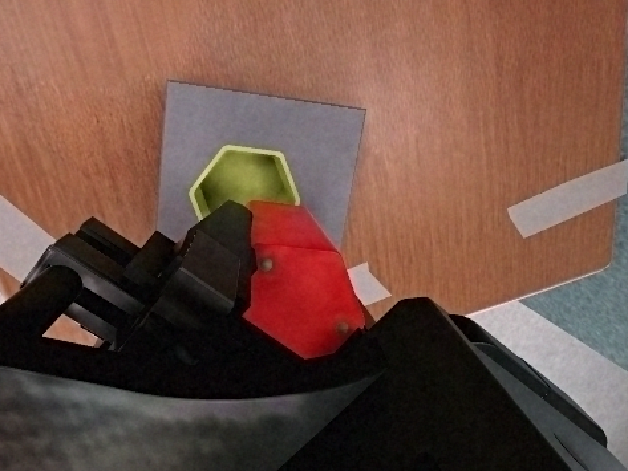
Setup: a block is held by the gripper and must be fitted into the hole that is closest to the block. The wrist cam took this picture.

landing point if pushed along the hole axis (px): [262, 232]
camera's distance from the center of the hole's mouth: 12.4 cm
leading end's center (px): [269, 250]
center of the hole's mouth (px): [245, 198]

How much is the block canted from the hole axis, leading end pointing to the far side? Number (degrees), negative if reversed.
4

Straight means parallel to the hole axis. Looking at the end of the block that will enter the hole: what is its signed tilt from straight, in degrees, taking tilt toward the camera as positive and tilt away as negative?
-4°

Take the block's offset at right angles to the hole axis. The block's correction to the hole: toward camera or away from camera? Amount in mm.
Toward camera, 17.9 mm.

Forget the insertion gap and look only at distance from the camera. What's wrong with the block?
Too far from the camera.

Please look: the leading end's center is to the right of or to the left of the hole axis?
right

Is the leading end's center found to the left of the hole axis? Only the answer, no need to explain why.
no
